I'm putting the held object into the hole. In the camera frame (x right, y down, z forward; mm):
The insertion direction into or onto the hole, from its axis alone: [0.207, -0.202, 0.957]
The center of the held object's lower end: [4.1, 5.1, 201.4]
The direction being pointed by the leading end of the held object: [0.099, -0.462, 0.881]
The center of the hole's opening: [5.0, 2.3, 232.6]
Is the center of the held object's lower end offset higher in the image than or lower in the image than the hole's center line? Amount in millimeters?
Higher, 3.7 mm
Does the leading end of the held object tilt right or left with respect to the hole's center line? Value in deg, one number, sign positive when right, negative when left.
-6
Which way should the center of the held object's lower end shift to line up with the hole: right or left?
Left
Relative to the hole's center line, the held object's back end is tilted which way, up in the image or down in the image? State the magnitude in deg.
Down, 16°
